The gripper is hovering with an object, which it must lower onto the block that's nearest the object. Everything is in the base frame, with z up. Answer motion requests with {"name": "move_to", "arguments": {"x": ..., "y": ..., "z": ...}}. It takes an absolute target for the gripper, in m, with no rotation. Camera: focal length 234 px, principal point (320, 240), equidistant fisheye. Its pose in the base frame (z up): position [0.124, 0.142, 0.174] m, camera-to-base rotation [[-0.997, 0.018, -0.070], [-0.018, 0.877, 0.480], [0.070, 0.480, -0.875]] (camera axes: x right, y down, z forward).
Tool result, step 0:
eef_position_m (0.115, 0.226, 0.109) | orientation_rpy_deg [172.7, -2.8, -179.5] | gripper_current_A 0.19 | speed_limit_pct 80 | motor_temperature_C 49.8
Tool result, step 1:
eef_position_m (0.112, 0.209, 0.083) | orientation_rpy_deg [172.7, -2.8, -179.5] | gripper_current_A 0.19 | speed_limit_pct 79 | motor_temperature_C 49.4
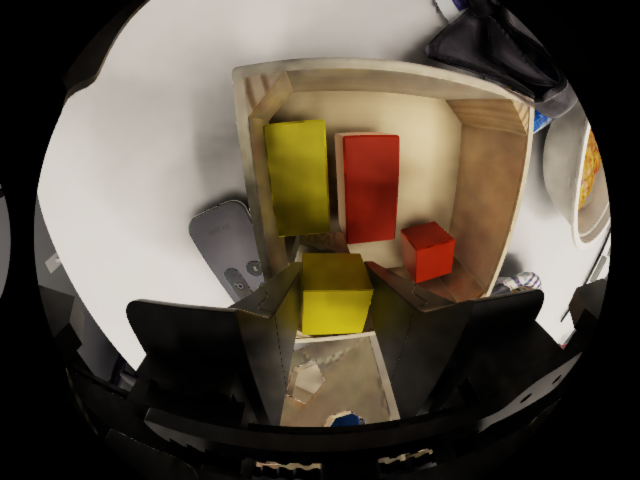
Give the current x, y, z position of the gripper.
(0.112, 0.209, 0.083)
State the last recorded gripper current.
0.19 A
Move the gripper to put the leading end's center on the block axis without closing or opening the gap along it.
{"name": "move_to", "arguments": {"x": 0.117, "y": 0.214, "z": 0.083}}
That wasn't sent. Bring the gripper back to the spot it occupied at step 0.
{"name": "move_to", "arguments": {"x": 0.115, "y": 0.226, "z": 0.109}}
